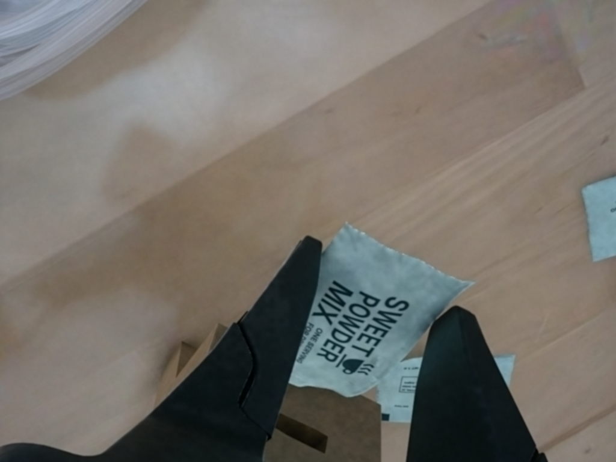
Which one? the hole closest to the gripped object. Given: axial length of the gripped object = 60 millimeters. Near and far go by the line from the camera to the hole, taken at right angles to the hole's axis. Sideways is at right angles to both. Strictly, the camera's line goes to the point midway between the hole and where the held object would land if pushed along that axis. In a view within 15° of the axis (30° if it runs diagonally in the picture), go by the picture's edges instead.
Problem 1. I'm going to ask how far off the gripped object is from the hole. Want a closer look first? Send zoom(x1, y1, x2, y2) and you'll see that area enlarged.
zoom(130, 112, 480, 462)
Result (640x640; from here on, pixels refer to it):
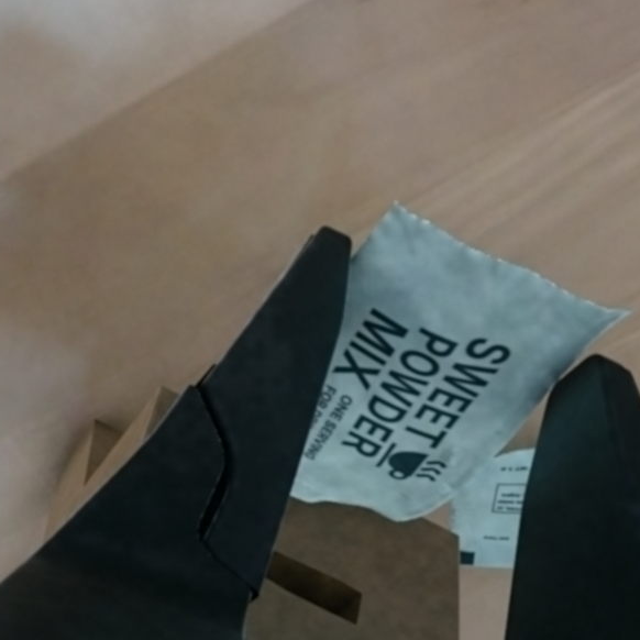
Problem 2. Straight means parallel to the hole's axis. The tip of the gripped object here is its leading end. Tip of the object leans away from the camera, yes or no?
Yes
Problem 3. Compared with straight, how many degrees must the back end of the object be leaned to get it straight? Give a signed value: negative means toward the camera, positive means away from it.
+10.0°
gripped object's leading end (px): (298, 489)
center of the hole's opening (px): (270, 564)
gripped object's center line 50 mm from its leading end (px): (475, 310)
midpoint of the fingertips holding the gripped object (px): (455, 315)
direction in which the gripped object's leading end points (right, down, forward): [-0.43, 0.60, 0.67]
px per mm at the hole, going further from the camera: 4.9
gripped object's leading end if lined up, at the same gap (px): (323, 513)
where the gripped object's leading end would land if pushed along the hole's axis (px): (247, 542)
